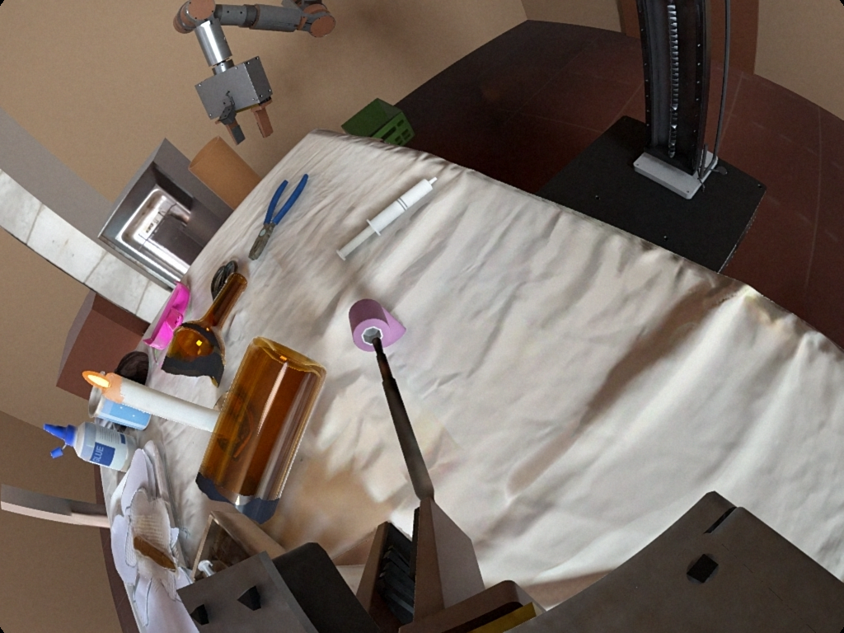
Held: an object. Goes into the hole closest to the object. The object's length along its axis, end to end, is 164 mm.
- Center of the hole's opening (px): (372, 335)
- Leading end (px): (376, 340)
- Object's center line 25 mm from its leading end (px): (382, 361)
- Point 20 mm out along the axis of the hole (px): (377, 351)
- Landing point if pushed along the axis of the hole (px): (375, 337)
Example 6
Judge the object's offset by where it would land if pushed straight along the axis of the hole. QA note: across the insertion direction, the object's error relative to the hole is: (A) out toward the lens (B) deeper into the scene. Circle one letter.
B
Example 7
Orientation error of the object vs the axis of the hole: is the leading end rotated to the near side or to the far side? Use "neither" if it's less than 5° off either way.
neither
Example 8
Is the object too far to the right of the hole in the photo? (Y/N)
Y
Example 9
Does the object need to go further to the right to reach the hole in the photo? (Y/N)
N
